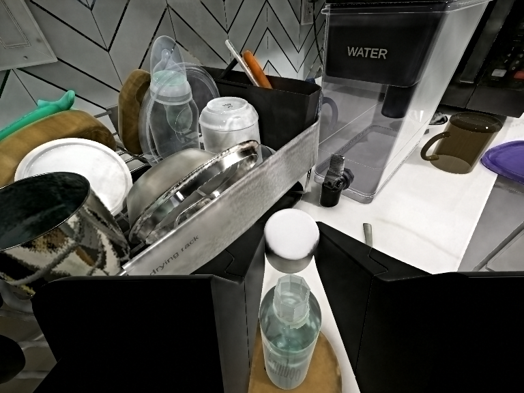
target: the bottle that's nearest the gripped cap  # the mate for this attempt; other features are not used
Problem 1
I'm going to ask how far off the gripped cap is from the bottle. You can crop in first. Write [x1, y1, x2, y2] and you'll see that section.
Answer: [220, 170, 380, 330]
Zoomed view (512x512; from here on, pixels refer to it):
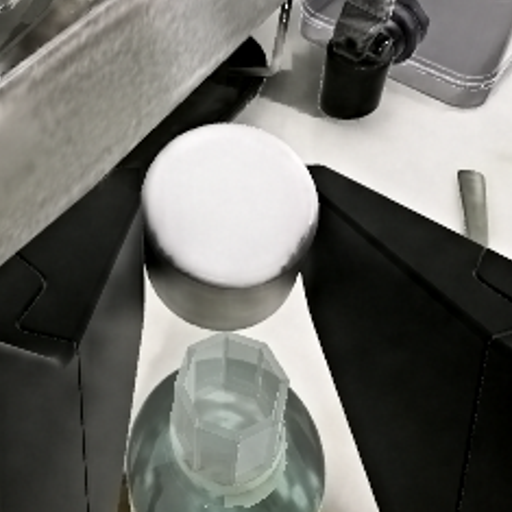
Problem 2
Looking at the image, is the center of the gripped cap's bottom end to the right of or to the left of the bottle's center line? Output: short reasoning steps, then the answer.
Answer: Leading end at (220, 253), bottle at (232, 382)
Gap along the axis ≈ 19.0 mm
Pushed straight on, it lands at (216, 321)
Its miss has a component of 19.5 px to the left
Scale that way ≈ 6.24 px/mm
Offset = 19.5 / 6.24 = 3.1 mm
Answer: left
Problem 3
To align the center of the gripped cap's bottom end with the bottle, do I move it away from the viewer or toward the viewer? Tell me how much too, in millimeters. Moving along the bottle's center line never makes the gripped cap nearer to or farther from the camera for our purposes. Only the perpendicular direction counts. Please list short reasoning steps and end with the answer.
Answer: Leading end at (220, 253), bottle at (232, 382)
Gap along the axis ≈ 19.0 mm
Pushed straight on, it lands at (216, 321)
Its miss has a component of 59.1 px away from the viewer
Scale that way ≈ 5.73 px/mm
Offset = 59.1 / 5.73 = 10.3 mm
Answer: 10.3 mm toward
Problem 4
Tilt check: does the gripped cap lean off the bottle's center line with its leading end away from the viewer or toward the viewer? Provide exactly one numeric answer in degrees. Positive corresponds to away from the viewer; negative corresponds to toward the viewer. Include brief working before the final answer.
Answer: If it were straight, the gripped cap would be seen about 36° from end-on
It's seen about 19° from end-on
Its rear end leans 36 - 19 = 17° toward the viewer, so its leading end points away from the viewer
Answer: 17
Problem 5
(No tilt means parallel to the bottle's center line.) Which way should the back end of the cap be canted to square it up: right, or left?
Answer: It should be canted left.
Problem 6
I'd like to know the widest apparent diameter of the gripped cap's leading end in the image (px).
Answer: 155
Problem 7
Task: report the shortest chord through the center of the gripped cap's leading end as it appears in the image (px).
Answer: 146
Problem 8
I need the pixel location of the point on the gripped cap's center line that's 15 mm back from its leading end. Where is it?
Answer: (226, 216)
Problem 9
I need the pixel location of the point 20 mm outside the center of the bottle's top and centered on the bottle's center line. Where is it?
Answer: (238, 313)
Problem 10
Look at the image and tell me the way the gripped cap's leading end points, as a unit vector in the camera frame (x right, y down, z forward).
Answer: [0.05, 0.53, 0.85]
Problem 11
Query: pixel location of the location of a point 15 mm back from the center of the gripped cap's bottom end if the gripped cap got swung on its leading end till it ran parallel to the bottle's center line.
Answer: (223, 188)
